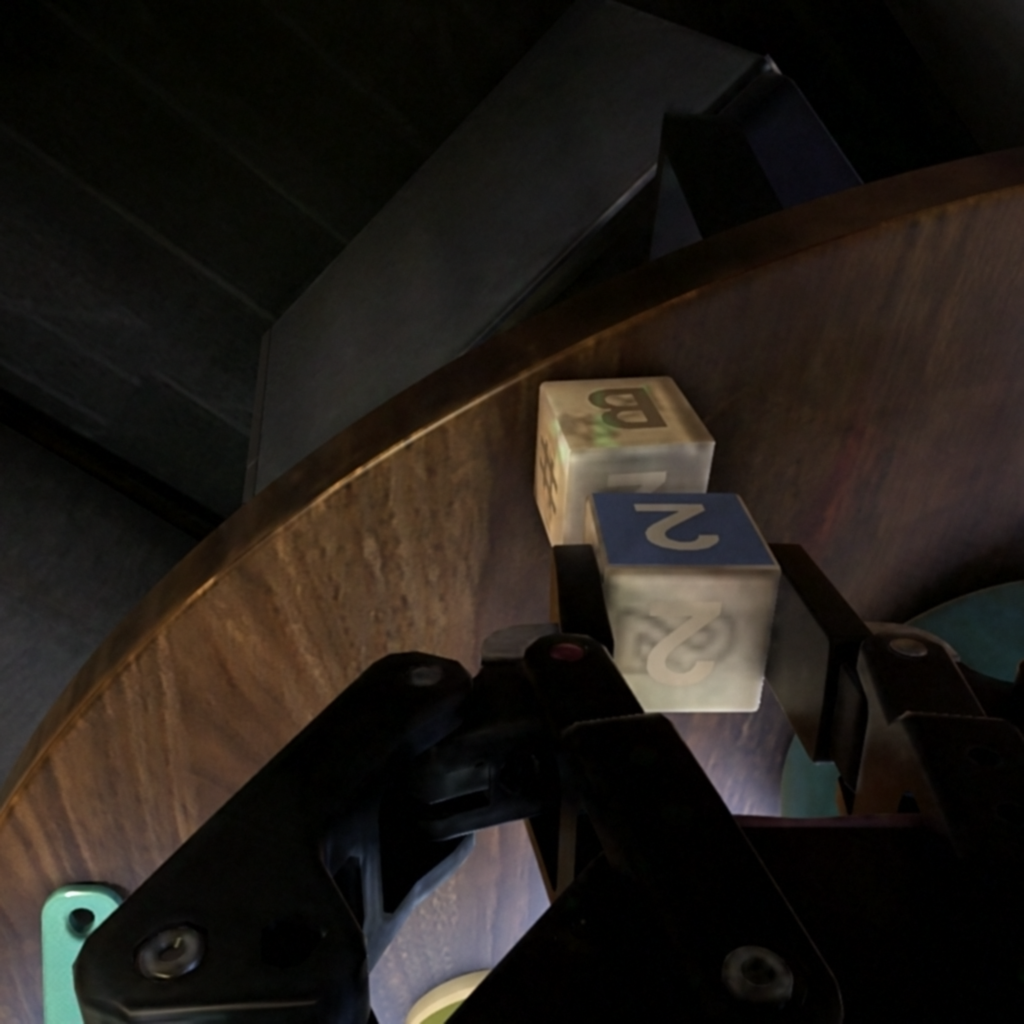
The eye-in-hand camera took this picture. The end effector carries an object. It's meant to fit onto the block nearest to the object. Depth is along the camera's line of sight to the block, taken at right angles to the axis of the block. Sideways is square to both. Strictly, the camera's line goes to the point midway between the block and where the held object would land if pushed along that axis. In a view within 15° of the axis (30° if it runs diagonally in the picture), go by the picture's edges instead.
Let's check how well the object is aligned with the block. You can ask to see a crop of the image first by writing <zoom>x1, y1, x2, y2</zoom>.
<zoom>450, 420, 780, 750</zoom>
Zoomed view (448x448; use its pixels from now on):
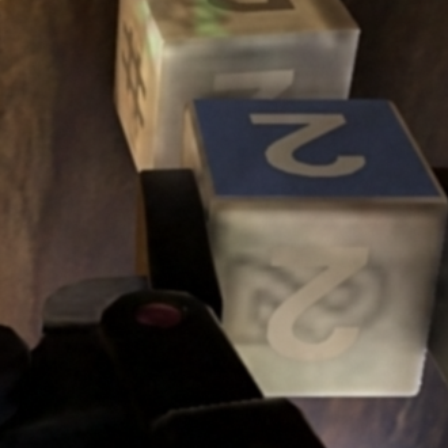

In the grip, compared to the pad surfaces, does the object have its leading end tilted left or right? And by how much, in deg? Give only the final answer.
0°

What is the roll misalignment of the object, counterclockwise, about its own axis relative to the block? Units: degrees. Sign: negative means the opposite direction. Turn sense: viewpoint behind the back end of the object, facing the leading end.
0

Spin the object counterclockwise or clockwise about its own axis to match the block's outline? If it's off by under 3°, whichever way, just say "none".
none

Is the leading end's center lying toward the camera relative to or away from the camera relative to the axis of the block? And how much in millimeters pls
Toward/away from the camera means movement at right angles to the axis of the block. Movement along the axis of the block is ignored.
Away, 7 mm

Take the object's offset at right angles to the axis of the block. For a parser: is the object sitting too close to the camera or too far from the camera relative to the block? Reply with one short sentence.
It is too far from the camera.

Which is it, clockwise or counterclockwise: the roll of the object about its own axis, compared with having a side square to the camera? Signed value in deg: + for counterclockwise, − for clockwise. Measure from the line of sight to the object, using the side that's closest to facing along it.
-21

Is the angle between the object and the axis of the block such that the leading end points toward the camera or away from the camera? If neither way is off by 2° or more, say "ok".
Away
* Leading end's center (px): (279, 188)
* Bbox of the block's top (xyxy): [147, 27, 363, 208]
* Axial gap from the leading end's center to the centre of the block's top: 9 mm
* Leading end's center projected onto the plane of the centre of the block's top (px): (263, 154)
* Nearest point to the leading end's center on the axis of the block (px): (268, 154)
